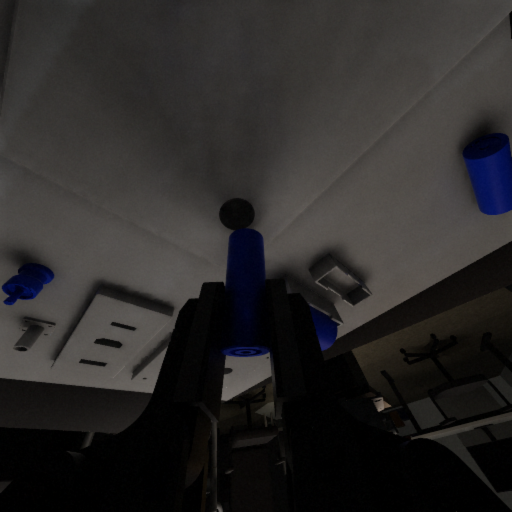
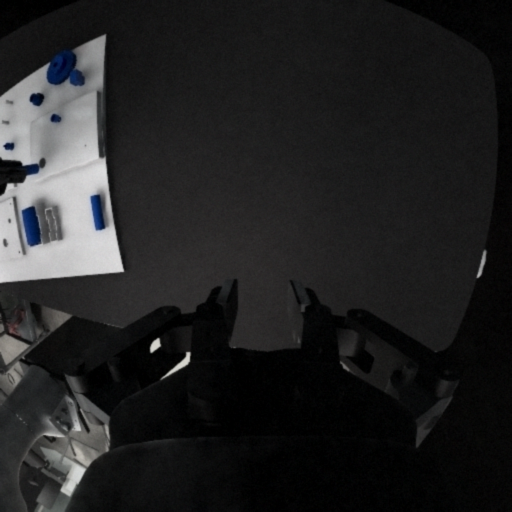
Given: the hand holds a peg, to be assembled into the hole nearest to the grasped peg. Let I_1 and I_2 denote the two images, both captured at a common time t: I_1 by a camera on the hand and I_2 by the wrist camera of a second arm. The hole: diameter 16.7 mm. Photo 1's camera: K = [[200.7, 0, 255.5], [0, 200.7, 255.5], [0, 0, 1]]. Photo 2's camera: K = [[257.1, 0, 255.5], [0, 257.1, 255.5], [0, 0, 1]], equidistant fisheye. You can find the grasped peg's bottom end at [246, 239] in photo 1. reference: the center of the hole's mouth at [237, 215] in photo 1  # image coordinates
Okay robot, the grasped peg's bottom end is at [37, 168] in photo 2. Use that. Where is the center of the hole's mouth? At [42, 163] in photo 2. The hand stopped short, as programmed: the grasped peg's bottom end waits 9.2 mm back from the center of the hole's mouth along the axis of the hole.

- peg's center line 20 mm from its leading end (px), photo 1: [245, 276]
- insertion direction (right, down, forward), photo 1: [-0.14, -0.63, 0.76]
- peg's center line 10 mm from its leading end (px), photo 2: [32, 169]
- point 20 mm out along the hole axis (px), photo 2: [33, 162]
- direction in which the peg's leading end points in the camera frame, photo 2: [0.25, -0.35, 0.90]
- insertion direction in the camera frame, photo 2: [0.01, -0.26, 0.96]
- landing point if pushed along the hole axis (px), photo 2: [41, 168]
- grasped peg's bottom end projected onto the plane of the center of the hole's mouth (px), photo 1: [244, 229]
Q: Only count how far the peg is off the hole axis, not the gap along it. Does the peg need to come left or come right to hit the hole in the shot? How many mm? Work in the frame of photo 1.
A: Left, 2 mm
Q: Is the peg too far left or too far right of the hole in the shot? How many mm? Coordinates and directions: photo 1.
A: Right, 2 mm
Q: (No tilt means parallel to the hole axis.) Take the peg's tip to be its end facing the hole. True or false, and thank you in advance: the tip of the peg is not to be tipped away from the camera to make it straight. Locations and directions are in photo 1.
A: False
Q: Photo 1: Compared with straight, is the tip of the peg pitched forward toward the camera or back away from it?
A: The tip is pitched forward toward the camera.
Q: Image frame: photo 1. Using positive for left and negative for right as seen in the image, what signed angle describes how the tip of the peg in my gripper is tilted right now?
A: -8°
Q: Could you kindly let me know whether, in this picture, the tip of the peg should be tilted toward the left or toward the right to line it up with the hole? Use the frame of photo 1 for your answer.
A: The tip should be tilted toward the left.
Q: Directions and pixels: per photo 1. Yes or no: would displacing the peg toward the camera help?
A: Yes
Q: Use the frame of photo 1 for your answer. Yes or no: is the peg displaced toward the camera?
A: No
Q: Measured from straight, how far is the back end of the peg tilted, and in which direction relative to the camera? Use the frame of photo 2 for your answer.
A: 13°, away from the camera
